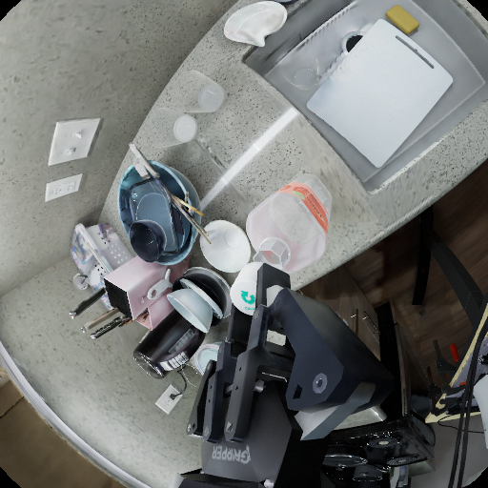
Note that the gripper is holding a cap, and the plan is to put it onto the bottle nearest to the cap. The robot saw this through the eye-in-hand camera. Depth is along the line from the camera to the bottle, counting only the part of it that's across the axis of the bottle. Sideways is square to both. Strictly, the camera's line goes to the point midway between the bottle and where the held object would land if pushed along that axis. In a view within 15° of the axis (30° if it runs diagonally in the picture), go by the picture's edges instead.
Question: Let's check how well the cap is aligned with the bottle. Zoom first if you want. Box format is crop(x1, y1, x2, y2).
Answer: crop(220, 220, 320, 320)
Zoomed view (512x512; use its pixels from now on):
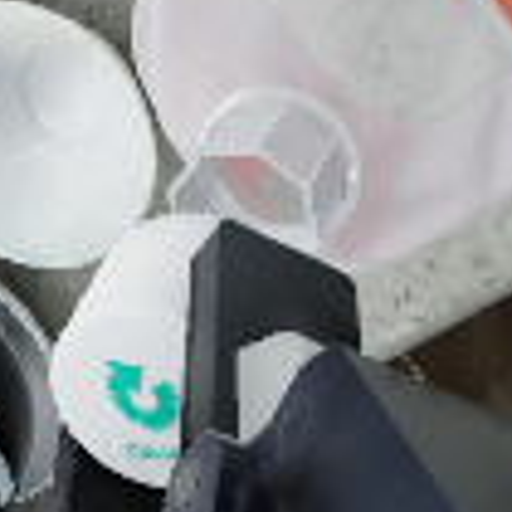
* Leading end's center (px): (207, 311)
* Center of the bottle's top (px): (241, 217)
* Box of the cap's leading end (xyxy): [103, 211, 316, 401]
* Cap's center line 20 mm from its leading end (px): (162, 389)
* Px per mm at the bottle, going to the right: 5.8
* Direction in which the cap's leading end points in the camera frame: [0.36, -0.39, 0.85]
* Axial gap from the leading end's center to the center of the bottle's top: 32 mm
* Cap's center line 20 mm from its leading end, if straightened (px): (157, 388)
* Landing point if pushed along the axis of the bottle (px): (269, 213)
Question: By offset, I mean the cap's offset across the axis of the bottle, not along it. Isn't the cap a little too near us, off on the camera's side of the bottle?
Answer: Yes
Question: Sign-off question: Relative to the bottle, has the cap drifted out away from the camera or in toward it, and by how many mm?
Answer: In toward the camera, 4 mm
